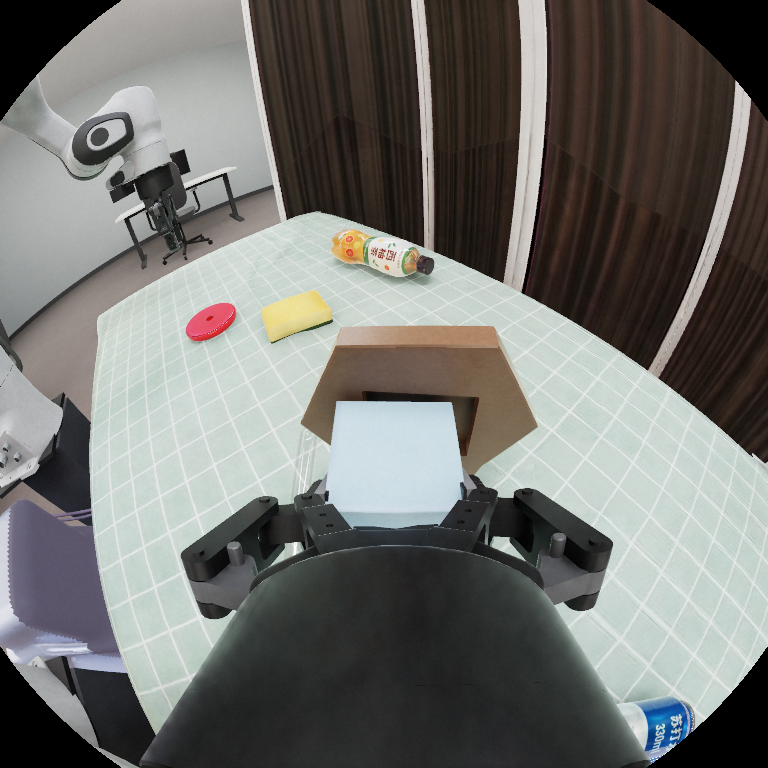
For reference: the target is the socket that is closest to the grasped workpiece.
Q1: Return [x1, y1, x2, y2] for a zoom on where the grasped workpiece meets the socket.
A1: [190, 310, 520, 640]
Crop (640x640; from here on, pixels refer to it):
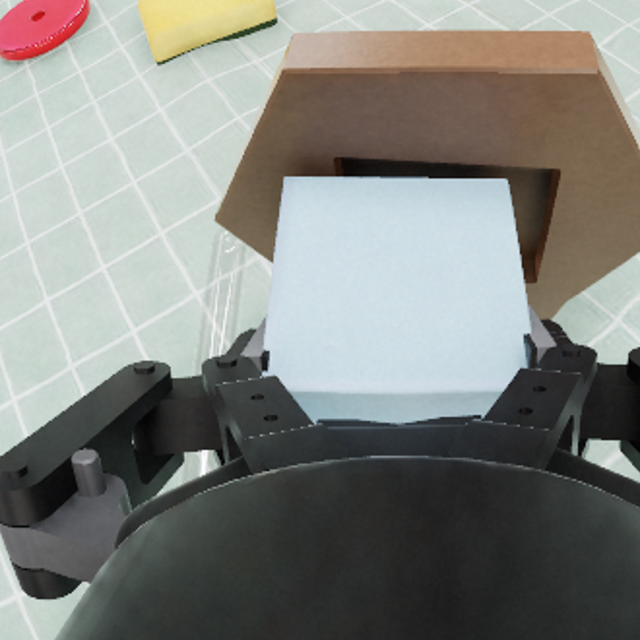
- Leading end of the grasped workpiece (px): [395, 242]
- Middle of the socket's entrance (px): [443, 229]
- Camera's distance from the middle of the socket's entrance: 21.0 cm
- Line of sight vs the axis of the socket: 55.5°
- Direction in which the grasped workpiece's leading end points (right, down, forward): [0.01, -0.71, 0.71]
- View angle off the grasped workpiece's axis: 54.2°
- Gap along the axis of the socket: 4 mm
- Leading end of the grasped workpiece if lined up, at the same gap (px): [442, 239]
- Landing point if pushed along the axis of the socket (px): [396, 232]
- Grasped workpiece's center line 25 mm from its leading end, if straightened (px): [389, 308]
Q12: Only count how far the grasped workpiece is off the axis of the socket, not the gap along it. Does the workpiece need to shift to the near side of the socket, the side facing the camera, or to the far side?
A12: near
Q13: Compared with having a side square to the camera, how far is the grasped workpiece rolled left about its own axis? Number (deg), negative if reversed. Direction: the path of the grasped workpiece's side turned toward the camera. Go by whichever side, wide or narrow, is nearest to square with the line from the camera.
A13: +2.2
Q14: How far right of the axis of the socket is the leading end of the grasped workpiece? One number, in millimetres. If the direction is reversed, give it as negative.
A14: -16
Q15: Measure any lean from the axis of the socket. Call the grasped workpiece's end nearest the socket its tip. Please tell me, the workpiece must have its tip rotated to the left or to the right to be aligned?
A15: To the right.
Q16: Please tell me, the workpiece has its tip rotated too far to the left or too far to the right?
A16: Too far to the left.
